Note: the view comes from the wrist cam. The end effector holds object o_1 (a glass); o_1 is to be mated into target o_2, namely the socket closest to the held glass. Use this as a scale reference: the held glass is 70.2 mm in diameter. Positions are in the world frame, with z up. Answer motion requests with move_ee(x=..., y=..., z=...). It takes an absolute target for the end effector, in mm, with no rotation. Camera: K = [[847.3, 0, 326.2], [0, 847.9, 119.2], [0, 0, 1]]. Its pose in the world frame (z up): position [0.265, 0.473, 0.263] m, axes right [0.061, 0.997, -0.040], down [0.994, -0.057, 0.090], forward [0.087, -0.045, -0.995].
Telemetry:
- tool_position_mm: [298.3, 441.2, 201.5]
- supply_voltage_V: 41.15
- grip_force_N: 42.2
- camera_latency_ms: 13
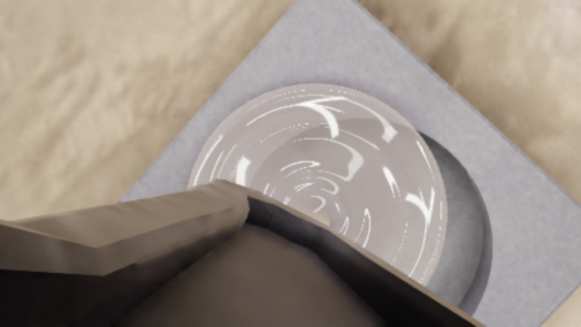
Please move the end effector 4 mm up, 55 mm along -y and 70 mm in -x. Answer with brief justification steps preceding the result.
Now at [298.3, 441.2, 201.5]
Move by [-70.0, -55.0, 4.0]
x: 298.3 - 70.0 = 228.3
y: 441.2 - 55.0 = 386.2
z: 201.5 + 4.0 = 205.5
Final answer: move_ee(x=228.3, y=386.2, z=205.5)
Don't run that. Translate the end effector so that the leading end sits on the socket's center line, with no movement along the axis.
move_ee(x=309.3, y=452.8, z=201.5)
